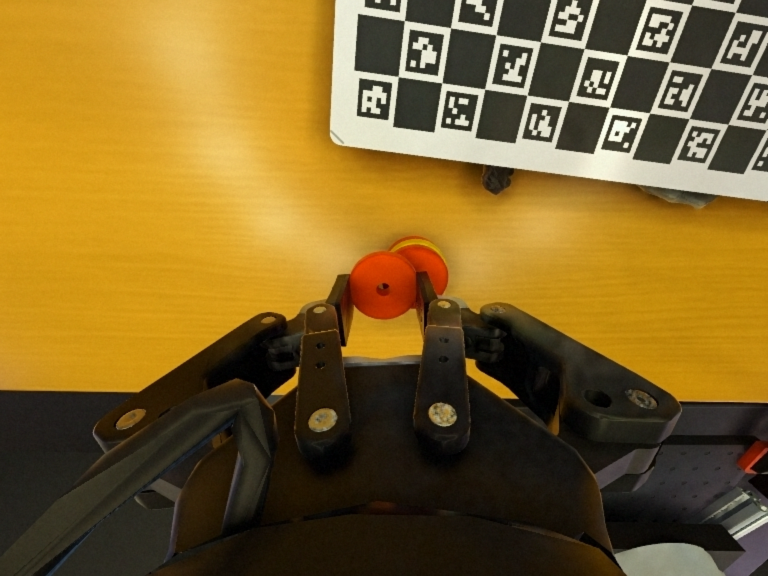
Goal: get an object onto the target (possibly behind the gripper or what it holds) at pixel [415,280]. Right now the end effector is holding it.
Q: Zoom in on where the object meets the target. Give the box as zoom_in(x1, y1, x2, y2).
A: zoom_in(260, 170, 480, 390)
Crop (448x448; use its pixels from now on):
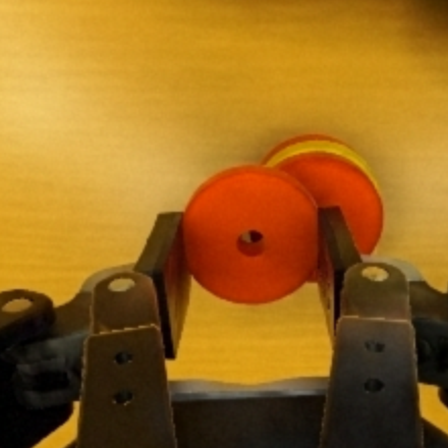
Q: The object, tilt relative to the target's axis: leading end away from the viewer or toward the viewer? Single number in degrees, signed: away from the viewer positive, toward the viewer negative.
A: 0.8
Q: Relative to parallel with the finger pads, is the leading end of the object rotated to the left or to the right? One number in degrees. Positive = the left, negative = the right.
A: -0.2
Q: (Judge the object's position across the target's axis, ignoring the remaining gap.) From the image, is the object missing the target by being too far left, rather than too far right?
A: Yes
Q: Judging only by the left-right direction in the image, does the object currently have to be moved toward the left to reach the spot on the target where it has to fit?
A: No
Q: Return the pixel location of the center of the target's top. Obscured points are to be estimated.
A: (316, 225)
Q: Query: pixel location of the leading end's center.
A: (251, 229)
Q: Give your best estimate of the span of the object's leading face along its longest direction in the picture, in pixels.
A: 138 px
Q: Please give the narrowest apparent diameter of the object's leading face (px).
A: 126 px
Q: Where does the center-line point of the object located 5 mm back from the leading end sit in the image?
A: (251, 237)
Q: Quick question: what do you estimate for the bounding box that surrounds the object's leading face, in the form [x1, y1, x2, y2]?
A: [182, 163, 320, 289]
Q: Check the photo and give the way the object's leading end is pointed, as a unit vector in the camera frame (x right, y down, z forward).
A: [0.00, -0.42, 0.91]
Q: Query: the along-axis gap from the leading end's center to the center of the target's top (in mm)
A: 2.7 mm
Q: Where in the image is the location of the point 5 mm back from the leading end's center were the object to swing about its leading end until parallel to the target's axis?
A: (251, 237)
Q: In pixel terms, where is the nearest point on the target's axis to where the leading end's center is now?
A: (317, 229)
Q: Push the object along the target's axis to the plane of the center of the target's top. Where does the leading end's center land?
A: (251, 225)
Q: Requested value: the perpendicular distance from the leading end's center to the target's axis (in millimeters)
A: 18.0 mm
